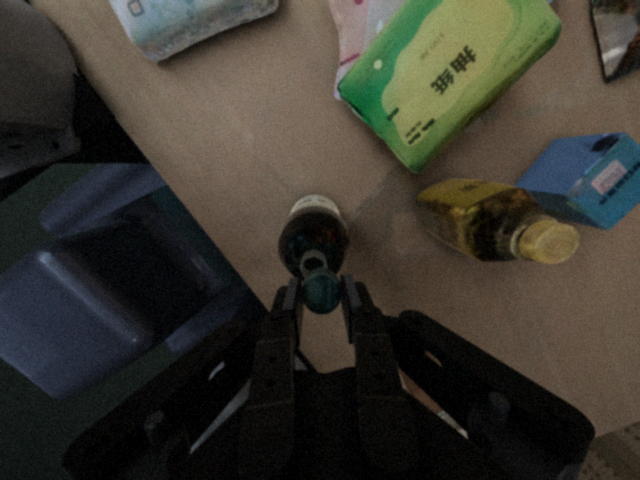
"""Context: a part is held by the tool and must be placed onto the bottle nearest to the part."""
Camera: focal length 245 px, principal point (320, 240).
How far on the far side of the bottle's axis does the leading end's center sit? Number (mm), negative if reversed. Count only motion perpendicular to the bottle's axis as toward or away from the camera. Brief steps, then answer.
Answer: Leading end at (321, 286), bottle at (313, 267)
Gap along the axis ≈ 21.7 mm
Pushed straight on, it lands at (320, 272)
Its miss has a component of 4.2 px away from the camera
Scale that way ≈ 1.29 px/mm
Offset = 4.2 / 1.29 = 3.3 mm
=> +3.3

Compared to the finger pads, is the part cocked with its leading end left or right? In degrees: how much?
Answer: Right, 1 degree

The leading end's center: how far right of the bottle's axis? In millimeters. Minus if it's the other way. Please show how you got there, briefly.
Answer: Leading end at (321, 286), bottle at (313, 267)
Gap along the axis ≈ 21.7 mm
Pushed straight on, it lands at (320, 272)
Its miss has a component of 7.3 px right
Scale that way ≈ 1.41 px/mm
Offset = 7.3 / 1.41 = 5.2 mm
=> +5.2

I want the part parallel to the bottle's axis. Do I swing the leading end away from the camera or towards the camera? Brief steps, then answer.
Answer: Leading end at (321, 286)
10 mm back along its center line: (321, 291)
If it were straight, that would be at (321, 294)
The difference has a component of 3.0 px towards the camera
At about 1.51 px/mm, that's 3.0 / 1.51 = 2.0 mm
Its rear end leans asin(2.0 / 10) = 12° that way, so its leading end points away from the camera
=> Towards

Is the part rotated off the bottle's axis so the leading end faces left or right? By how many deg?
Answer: Right, 1 degree
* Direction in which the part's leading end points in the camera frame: [0.01, -0.10, 0.99]
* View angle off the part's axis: 17 degrees
